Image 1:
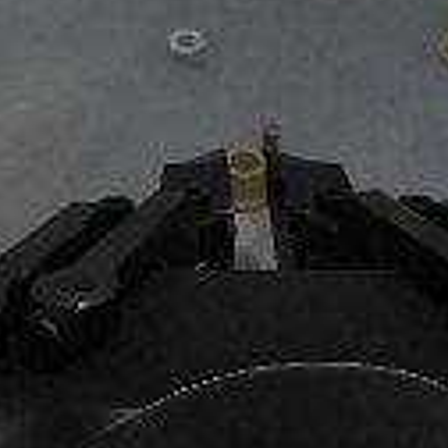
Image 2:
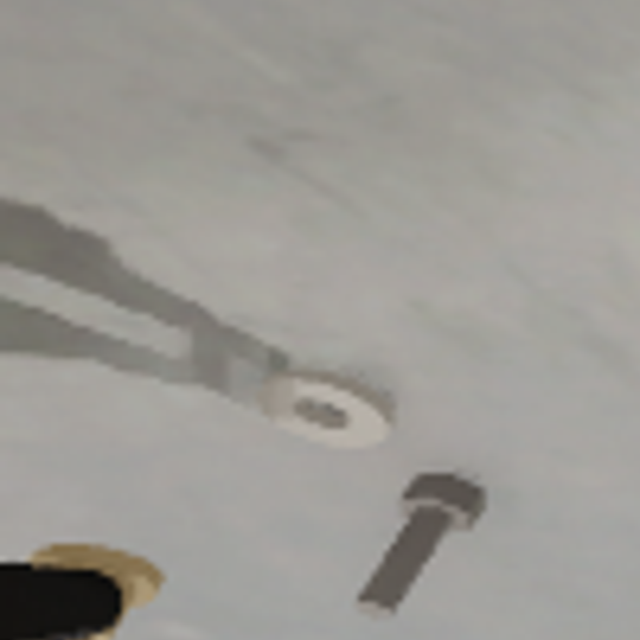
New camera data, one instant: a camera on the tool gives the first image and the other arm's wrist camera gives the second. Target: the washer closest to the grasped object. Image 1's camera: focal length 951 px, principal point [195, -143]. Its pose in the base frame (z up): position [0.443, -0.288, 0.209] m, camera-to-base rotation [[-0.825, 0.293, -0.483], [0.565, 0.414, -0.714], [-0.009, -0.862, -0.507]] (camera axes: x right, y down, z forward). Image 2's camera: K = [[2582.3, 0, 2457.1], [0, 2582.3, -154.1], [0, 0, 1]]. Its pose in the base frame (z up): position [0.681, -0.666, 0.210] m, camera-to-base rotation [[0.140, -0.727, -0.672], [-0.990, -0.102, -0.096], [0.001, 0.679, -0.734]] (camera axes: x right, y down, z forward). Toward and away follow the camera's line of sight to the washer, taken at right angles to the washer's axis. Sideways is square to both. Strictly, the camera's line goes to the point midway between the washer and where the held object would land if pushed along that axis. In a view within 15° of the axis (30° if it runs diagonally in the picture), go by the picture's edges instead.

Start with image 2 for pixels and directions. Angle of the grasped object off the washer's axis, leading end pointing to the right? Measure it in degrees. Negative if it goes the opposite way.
-7
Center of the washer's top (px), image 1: [224, 230]
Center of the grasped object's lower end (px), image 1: [244, 192]
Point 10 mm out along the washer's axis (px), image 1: [225, 203]
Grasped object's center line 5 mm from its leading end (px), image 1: [244, 175]
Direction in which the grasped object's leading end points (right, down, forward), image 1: [0.01, 0.92, 0.40]
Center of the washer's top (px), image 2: [321, 414]
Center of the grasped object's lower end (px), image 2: [98, 569]
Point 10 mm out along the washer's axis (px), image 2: [276, 476]
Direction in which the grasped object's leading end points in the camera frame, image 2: [-0.09, -0.73, 0.67]
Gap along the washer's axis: 26.5 mm
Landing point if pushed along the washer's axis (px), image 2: [228, 397]
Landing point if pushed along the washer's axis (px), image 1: [242, 265]

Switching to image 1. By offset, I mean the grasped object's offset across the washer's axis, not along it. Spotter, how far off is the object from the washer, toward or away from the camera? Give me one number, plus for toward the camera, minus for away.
+10.1 mm
